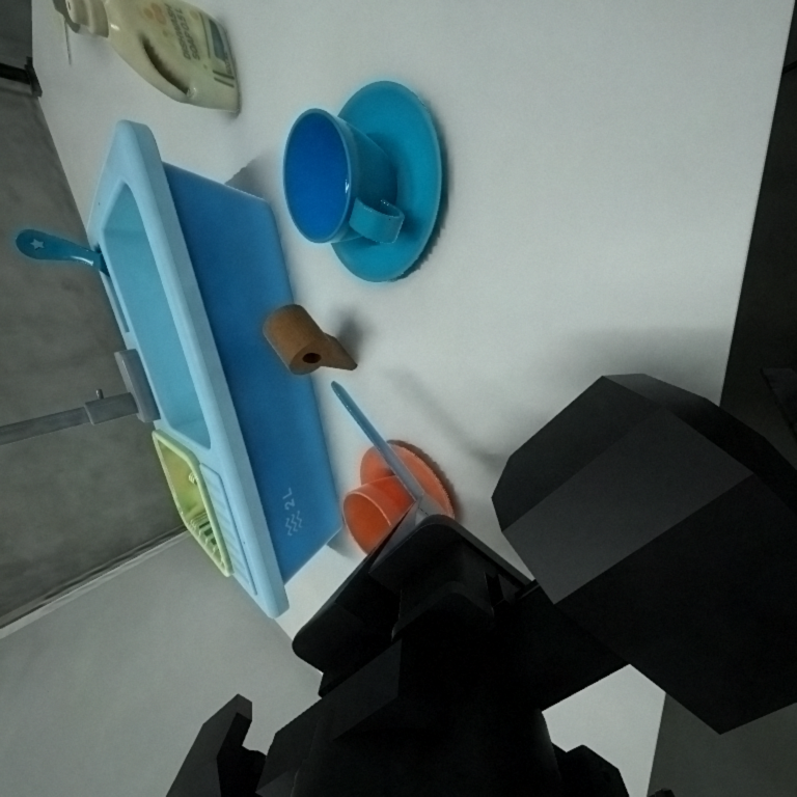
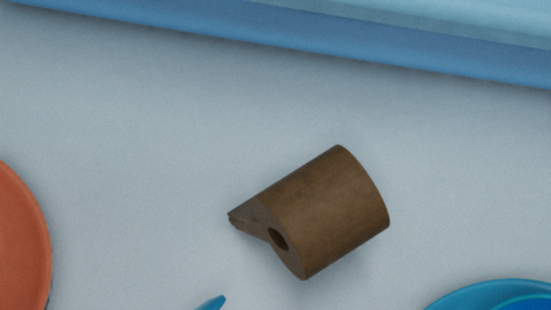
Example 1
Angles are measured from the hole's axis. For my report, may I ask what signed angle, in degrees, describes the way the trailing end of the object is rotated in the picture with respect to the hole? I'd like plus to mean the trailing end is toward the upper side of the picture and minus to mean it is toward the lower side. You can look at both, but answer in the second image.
-3°

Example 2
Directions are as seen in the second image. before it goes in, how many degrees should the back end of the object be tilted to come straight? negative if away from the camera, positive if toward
-4°

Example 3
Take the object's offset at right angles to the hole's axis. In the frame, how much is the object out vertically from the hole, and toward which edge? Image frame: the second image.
6.4 mm, toward the bottom edge

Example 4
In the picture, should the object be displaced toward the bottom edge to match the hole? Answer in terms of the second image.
No

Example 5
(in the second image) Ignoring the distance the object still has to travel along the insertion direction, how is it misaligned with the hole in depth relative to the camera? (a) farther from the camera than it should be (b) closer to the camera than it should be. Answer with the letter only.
b

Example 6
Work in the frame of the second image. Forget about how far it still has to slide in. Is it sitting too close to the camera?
Yes

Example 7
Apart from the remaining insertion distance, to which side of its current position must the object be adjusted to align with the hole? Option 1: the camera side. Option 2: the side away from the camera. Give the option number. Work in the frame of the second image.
2
